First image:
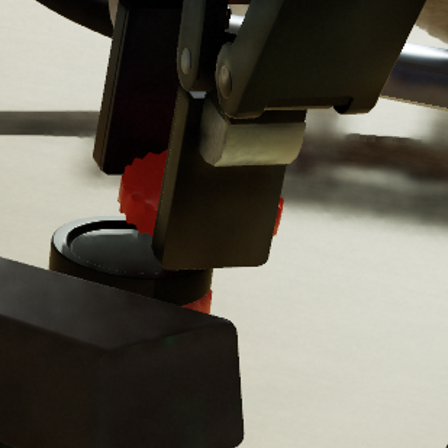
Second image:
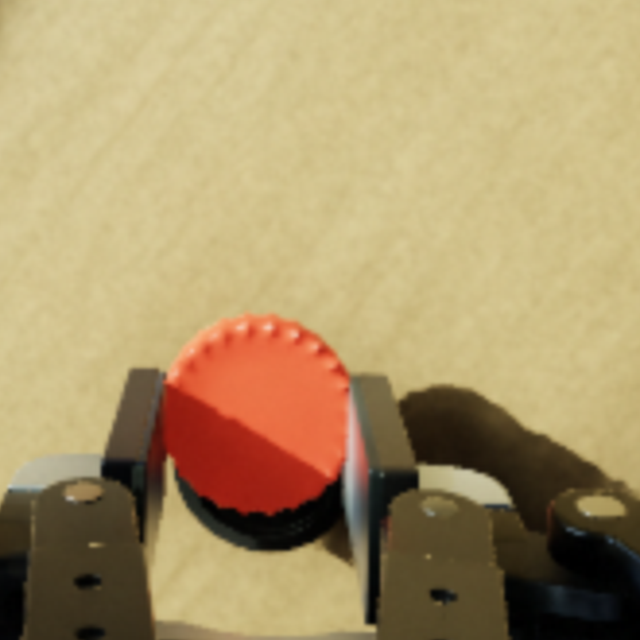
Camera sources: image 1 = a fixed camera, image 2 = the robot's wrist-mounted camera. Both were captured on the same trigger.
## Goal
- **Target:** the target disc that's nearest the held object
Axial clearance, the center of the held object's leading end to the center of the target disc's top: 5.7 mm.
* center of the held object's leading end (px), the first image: (198, 215)
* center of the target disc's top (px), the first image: (133, 246)
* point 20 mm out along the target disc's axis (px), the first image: (143, 150)
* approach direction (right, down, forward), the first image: [-0.11, 0.91, 0.40]
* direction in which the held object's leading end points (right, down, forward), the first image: [-0.15, 0.85, 0.50]
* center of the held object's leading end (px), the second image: (258, 404)
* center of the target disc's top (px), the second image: (262, 465)
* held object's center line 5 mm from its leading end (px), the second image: (258, 417)
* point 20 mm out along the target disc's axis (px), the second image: (248, 523)
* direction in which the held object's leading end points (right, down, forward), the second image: [0.03, -0.09, 1.00]
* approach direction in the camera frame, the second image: [0.15, -0.09, 0.99]
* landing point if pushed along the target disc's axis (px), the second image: (262, 391)
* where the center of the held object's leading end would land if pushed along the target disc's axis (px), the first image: (195, 242)
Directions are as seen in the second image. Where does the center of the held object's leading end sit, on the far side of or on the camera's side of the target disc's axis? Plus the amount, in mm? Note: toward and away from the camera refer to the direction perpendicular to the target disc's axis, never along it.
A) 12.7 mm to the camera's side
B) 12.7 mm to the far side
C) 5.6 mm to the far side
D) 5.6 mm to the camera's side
A
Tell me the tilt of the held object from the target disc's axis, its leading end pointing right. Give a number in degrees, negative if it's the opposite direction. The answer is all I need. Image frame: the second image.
-6.6
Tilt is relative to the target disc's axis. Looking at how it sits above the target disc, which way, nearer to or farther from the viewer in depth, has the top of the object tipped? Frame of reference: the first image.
Toward the viewer
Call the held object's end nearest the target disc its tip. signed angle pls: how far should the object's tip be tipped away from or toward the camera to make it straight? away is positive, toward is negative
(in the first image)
-6.2°
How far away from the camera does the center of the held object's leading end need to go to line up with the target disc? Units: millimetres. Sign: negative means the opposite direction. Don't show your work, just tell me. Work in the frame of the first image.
-5.5
